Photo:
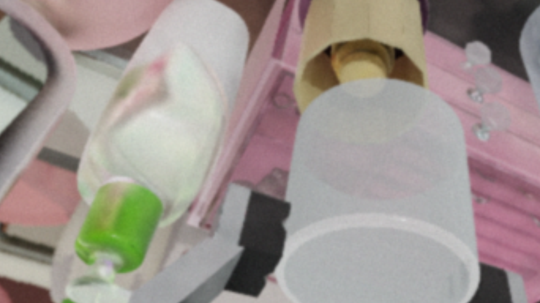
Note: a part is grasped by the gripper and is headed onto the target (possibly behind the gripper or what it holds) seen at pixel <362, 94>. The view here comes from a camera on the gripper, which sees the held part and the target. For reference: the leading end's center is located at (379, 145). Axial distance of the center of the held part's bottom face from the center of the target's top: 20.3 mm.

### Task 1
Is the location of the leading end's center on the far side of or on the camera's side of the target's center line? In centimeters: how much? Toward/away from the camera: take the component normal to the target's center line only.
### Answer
far side, 0.30 cm

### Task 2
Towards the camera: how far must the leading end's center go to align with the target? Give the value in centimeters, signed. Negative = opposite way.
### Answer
0.30
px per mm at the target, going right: 3.2
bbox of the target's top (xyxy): [293, 33, 429, 146]
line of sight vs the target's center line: 36.6°
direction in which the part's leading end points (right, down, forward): [0.05, -0.72, 0.69]
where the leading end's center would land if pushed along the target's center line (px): (379, 102)

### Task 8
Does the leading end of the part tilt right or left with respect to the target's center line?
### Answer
right

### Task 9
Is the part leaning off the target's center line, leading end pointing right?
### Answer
yes
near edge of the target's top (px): (362, 33)

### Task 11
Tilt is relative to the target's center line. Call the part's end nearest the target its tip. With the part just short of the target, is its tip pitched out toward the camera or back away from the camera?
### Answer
Out toward the camera
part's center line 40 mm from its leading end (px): (374, 260)
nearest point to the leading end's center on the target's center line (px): (361, 137)
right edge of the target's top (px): (431, 95)
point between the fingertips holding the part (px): (372, 240)
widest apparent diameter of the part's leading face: 169 px
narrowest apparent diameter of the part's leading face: 120 px
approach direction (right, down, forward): [0.01, -0.69, 0.72]
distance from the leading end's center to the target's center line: 0.63 cm
